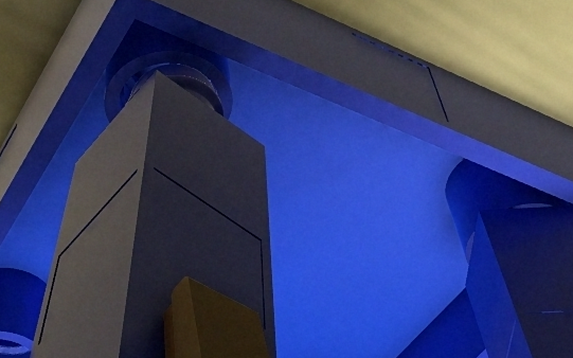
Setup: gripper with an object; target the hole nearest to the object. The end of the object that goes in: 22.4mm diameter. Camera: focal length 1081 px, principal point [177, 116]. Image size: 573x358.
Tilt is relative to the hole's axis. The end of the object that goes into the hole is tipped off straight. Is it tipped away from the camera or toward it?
away

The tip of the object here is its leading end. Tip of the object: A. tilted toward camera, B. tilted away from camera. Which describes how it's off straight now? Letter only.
B

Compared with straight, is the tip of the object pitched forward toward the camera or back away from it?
The tip is pitched back away from the camera.

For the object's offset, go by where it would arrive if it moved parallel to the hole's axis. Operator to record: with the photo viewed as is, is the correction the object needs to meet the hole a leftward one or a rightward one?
Leftward

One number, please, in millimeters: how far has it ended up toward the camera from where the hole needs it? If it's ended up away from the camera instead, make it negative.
+5.7 mm

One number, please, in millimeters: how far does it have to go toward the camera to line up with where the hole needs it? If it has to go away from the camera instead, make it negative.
-5.7 mm

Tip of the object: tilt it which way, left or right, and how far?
3.9° to the left

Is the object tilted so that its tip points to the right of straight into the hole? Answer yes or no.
yes
